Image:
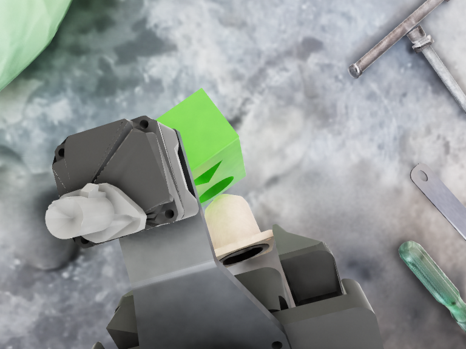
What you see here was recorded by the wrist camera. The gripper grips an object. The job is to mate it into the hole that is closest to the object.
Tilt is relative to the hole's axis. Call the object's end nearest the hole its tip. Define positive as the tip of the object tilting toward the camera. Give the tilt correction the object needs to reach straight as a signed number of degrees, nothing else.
13
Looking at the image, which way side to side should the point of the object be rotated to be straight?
Left
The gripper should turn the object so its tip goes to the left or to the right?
So the tip goes to the left.
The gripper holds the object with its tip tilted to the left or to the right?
The tip is tilted to the right.
